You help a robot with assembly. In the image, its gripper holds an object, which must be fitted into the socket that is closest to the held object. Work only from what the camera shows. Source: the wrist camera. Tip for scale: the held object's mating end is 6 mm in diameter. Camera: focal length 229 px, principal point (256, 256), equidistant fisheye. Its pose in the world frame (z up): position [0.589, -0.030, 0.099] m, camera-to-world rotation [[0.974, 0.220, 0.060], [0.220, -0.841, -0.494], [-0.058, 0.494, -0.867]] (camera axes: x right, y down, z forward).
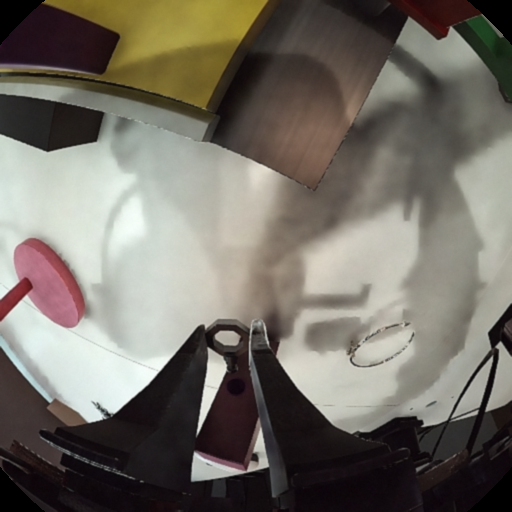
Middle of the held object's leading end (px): (232, 371)
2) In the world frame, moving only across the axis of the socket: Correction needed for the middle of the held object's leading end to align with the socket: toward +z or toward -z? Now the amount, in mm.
+z, 7.0 mm
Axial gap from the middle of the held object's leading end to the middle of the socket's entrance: 4.1 mm
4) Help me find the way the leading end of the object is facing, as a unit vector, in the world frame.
[0.23, -0.97, 0.11]
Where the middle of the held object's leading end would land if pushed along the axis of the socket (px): (233, 375)
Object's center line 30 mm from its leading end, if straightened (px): (226, 337)
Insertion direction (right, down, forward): [0.02, 0.87, 0.49]
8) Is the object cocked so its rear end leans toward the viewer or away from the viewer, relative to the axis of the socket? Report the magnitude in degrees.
Away, 6°
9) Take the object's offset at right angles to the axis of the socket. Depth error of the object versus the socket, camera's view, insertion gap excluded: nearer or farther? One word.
farther
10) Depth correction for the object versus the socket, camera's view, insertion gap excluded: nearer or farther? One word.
nearer
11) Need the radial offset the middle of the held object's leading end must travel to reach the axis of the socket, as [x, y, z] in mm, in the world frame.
[2.2, 0.6, 7.0]
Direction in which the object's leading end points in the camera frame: [0.01, 0.92, 0.39]
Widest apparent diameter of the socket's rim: 19 px
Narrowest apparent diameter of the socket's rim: 16 px
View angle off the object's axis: 38°
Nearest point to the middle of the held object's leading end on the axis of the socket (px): (235, 382)
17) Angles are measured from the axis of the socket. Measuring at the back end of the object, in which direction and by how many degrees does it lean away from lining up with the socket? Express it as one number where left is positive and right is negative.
-2°
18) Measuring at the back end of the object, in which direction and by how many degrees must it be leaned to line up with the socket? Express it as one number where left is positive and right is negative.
+2°
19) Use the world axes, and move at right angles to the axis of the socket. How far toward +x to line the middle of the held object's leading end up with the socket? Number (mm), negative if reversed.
+2.2
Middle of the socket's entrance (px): (235, 386)
